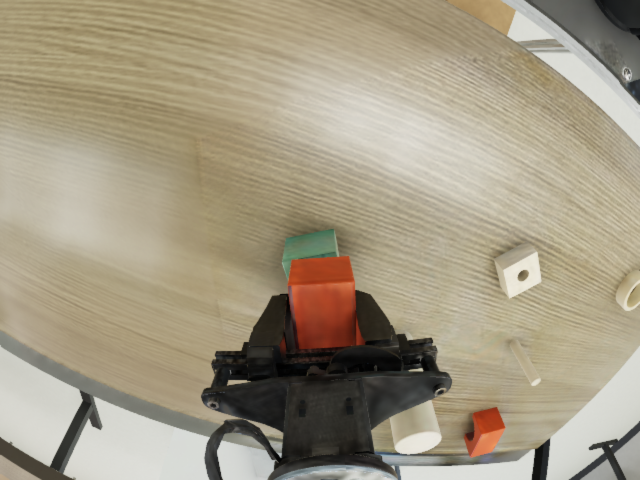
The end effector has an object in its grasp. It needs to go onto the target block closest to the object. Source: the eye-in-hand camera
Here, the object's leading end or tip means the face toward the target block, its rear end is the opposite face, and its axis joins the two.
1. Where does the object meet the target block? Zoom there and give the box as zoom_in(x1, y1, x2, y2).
zoom_in(220, 190, 420, 390)
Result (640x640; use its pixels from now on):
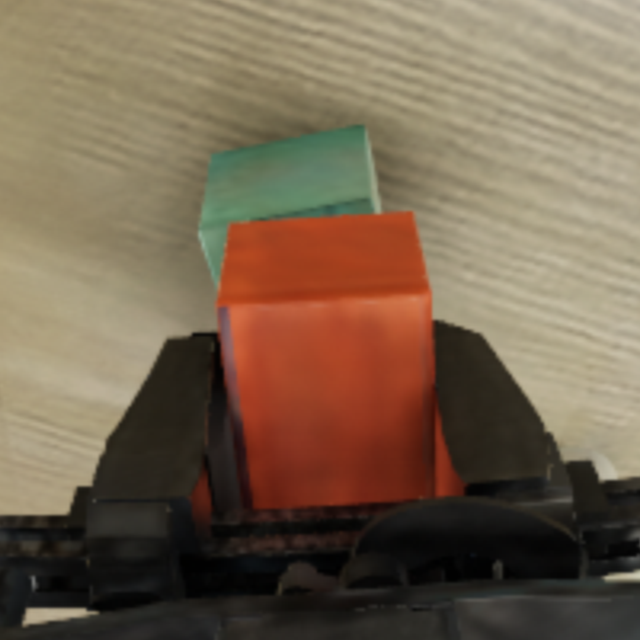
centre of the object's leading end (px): (333, 372)
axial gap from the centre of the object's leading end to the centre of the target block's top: 6.2 mm
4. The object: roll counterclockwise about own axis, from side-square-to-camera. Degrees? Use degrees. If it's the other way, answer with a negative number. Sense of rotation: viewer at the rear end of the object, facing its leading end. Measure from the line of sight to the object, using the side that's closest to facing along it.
2.1
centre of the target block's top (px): (322, 352)
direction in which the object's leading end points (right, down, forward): [-0.01, -0.32, 0.95]
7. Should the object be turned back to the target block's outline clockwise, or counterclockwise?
counterclockwise
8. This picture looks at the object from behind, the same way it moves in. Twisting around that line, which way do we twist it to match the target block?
Counterclockwise.
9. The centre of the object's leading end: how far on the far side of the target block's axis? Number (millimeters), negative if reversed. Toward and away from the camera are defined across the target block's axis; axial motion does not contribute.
-0.3
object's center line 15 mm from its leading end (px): (334, 417)
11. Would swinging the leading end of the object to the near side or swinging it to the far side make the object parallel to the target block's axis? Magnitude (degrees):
8.8 degrees to the near side
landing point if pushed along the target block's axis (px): (332, 350)
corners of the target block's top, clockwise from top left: (195, 230), (373, 195), (432, 454), (279, 480)
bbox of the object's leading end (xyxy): [228, 209, 424, 510]
